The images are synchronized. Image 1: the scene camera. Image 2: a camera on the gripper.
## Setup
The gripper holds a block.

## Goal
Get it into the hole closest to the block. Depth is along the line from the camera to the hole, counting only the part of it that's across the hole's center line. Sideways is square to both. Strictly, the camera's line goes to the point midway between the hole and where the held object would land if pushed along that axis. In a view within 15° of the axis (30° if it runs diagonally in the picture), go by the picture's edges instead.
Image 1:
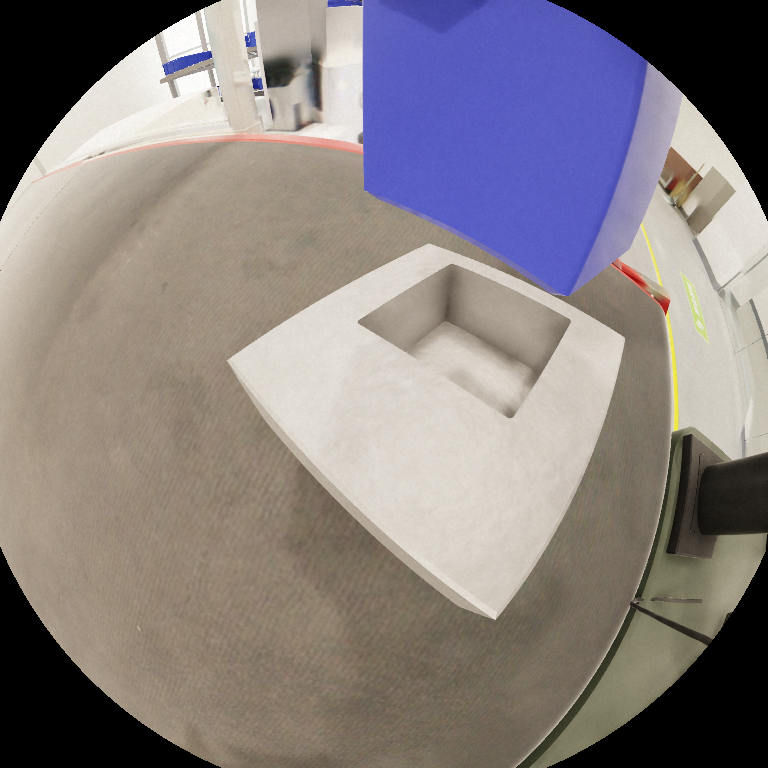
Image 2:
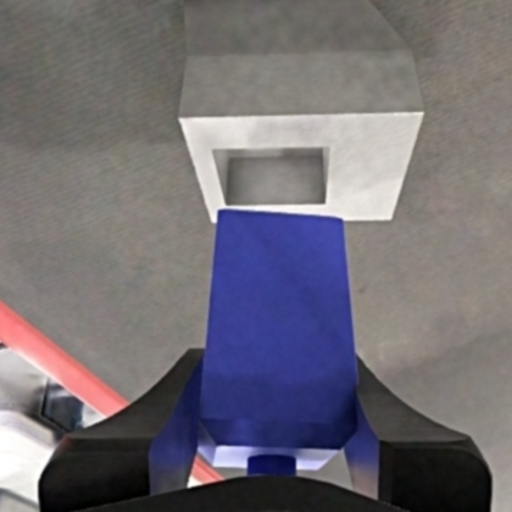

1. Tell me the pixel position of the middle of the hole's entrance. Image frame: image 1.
(475, 318)
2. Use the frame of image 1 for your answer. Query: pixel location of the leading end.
(512, 216)
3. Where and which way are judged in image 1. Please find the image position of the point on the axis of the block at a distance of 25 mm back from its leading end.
(536, 108)
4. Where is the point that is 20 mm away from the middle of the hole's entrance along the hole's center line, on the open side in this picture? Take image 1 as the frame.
(487, 254)
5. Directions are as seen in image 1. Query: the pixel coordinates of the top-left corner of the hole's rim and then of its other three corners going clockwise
(355, 322), (451, 263), (571, 320), (511, 420)
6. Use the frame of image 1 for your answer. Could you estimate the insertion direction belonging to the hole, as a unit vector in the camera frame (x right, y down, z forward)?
[0.05, 0.63, 0.78]
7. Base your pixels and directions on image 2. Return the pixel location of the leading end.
(273, 240)
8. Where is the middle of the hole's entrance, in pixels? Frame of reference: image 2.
(273, 178)
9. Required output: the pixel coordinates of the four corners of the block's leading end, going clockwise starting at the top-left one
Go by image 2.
(219, 205), (341, 214), (318, 270), (214, 263)
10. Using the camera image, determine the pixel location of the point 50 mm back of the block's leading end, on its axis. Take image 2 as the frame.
(272, 373)
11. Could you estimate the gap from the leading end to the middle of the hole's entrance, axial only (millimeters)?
31.4 mm
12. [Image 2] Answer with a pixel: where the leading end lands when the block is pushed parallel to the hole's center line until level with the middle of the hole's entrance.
(273, 173)
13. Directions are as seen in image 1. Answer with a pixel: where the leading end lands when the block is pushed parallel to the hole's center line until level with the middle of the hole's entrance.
(488, 326)
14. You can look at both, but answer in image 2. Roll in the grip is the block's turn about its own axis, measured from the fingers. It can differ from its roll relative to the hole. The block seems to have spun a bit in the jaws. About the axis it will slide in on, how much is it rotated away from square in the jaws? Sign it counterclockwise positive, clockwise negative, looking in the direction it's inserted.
-8°
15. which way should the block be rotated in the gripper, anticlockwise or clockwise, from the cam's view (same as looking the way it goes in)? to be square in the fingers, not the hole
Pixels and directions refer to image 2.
anticlockwise
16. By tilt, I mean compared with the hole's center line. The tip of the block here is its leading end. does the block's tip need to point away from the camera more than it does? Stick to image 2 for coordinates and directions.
no
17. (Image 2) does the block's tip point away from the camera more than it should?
yes
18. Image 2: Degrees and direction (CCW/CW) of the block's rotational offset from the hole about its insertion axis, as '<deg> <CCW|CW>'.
10 CW
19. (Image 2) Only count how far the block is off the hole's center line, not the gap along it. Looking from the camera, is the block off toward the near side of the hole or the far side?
Near side
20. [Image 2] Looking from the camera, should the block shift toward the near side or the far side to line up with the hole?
Far side
